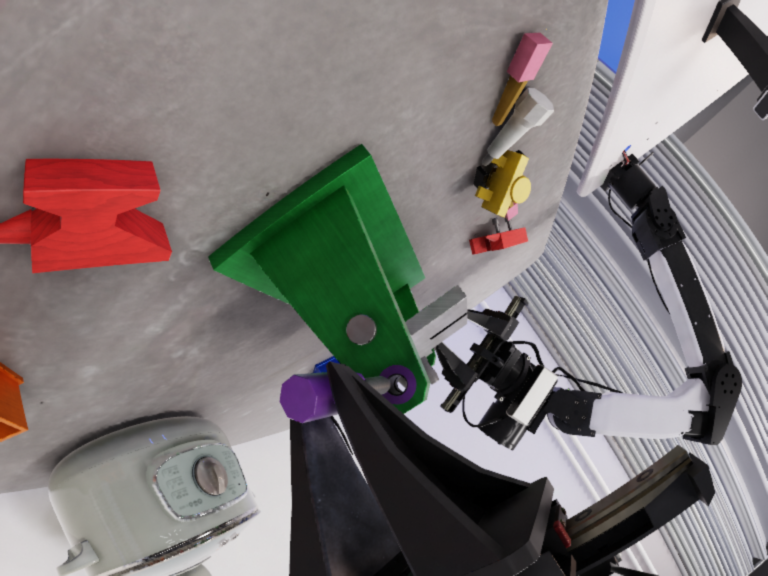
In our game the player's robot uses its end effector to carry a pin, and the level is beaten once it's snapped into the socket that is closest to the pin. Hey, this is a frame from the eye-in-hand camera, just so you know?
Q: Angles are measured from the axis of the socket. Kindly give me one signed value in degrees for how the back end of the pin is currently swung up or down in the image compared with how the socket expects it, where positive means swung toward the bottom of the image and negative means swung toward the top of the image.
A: +4°
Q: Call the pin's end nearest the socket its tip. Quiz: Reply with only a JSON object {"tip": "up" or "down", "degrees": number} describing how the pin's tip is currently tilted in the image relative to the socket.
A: {"tip": "up", "degrees": 4}
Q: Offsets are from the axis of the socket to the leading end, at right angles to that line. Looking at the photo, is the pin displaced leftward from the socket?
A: Yes
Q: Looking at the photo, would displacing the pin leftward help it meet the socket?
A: No
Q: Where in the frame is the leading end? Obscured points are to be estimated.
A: (384, 384)
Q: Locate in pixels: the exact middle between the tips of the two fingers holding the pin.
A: (314, 374)
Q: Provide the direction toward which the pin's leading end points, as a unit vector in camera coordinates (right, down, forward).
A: [0.42, 0.15, 0.90]
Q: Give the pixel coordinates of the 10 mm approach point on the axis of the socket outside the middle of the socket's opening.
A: (392, 385)
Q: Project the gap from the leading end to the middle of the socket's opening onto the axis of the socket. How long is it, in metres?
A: Can't tell exactly when looking along the axis: probably 0.0000 to 0.0080 m. A side view would help.
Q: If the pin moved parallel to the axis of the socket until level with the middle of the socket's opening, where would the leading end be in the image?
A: (387, 384)
